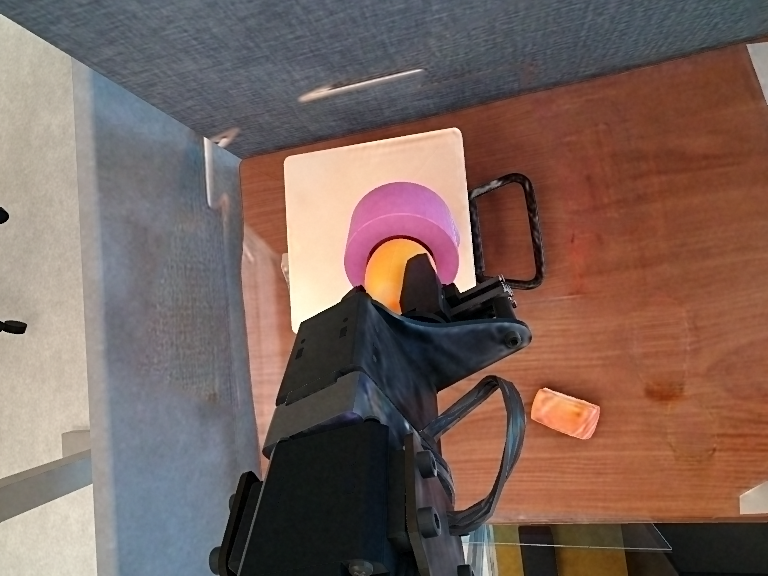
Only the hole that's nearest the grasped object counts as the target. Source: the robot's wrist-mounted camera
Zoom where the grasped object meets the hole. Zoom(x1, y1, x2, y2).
zoom(310, 180, 490, 360)
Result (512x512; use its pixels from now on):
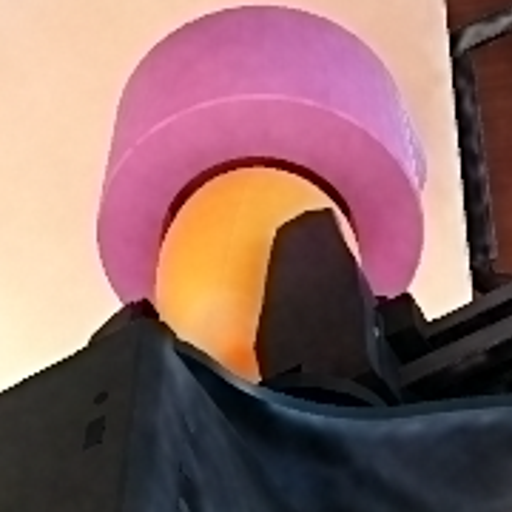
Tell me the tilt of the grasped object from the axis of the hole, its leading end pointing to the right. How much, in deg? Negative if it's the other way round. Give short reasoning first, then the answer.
Leading end at (263, 261)
30 mm back along its center line: (239, 313)
If it were straight, that would be at (263, 364)
The difference has a component of 23.8 px to the left
At about 5.99 px/mm, that's 23.8 / 5.99 = 4.0 mm
Its back end leans asin(4.0 / 30) = 8° that way, so its leading end points to the right
So: 8
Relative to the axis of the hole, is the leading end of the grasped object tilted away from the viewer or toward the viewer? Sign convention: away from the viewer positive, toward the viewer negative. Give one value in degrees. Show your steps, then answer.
Leading end at (263, 261)
30 mm back along its center line: (239, 313)
If it were straight, that would be at (263, 364)
The difference has a component of 44.0 px toward the viewer
At about 4.67 px/mm, that's 44.0 / 4.67 = 9.4 mm
Its back end leans asin(9.4 / 30) = 18° that way, so its leading end points away from the viewer
So: 18
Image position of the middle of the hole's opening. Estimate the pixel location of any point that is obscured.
(259, 242)
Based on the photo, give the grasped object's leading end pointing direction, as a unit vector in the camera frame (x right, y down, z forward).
[0.17, -0.32, 0.93]
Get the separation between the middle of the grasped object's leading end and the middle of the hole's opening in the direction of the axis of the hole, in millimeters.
6.3
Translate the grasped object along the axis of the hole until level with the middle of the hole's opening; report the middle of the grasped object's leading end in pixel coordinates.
(263, 242)
